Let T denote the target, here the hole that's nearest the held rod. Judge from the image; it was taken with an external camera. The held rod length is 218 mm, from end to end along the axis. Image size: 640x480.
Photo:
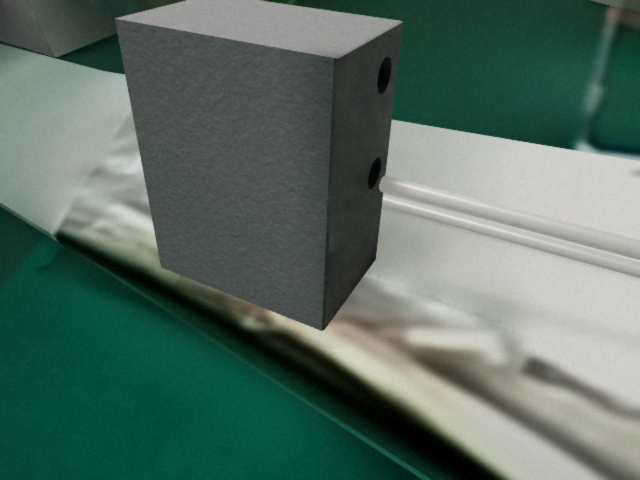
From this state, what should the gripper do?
Swing the held rod's rear end 5° towards the camera, pivoting on its leading end. Move the held rod 2.1 mm up in the image and 2.4 mm away from the camera. Then push it straight in.
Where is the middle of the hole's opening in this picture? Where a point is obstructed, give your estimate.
[374, 173]
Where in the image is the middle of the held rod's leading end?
[381, 183]
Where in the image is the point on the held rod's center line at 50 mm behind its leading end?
[573, 233]
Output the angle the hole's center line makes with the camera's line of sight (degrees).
72°
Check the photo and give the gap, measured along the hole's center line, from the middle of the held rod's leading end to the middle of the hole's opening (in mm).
3.2 mm
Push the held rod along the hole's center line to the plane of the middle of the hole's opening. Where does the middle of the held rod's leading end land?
[370, 180]
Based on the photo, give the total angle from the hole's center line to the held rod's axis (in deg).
5°
